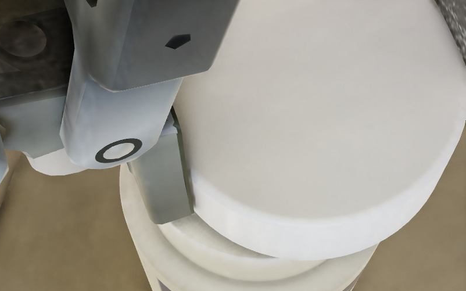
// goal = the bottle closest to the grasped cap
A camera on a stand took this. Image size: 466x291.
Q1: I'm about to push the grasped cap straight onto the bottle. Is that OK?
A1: No. Shift the grasped cap 7 mm to the left and 2 mm nearer to the camera. Then guide it straight on.
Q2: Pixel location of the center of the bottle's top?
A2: (257, 139)
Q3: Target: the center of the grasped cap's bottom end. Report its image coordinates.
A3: (301, 124)
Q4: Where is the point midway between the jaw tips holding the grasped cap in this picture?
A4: (299, 118)
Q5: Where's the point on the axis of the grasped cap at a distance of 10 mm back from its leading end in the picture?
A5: (304, 100)
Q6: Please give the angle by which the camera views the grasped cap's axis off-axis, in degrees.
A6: 22.1°
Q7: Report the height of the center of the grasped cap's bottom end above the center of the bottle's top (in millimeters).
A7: 4 mm
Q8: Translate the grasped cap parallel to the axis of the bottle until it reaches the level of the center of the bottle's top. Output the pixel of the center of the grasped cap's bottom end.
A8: (300, 133)
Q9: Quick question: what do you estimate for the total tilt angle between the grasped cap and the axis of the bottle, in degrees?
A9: 1.9°
